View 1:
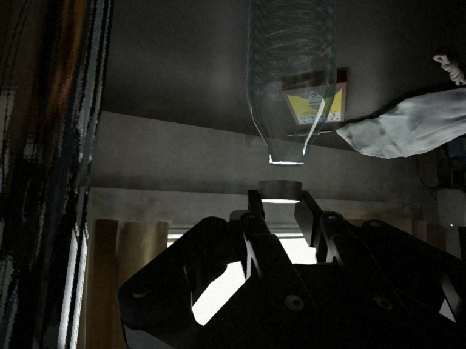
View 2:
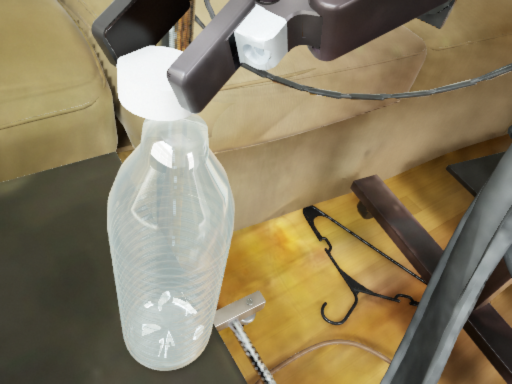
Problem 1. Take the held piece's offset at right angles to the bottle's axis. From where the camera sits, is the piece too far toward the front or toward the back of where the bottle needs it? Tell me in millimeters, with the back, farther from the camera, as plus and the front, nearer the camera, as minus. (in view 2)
+1.6 mm

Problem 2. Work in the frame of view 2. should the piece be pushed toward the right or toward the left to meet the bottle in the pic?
toward the right

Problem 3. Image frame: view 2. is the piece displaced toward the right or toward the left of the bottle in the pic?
toward the left

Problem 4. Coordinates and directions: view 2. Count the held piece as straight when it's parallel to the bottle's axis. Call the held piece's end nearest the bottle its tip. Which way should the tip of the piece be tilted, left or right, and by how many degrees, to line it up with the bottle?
Right, 2 degrees

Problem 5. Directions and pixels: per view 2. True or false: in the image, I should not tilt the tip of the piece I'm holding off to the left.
True

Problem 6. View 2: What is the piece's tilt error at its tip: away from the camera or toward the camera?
The tip is off by 2° toward the camera.

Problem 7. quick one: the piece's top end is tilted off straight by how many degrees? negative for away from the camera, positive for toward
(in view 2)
-2°
